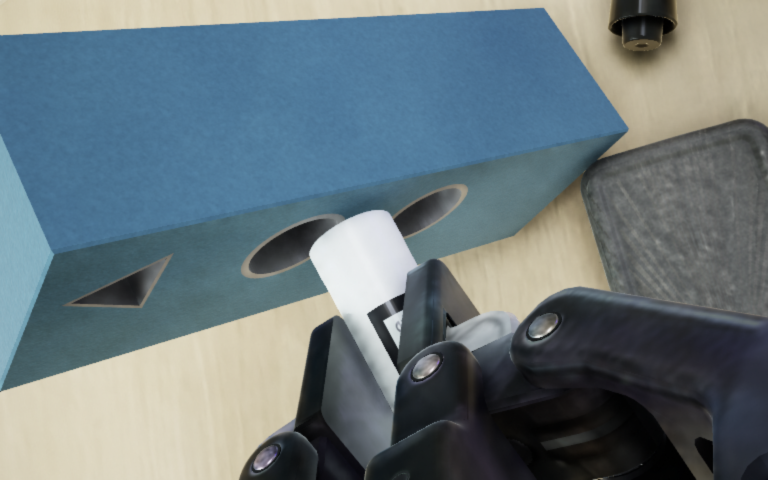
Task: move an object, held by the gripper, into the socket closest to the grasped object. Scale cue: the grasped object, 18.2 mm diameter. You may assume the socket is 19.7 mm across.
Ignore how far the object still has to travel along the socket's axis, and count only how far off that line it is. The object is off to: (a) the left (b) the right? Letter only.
b
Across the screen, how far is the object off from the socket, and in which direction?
10.8 mm to the right
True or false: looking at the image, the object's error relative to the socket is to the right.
True
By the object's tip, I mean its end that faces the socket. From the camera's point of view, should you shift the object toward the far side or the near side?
The near side
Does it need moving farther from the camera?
No.
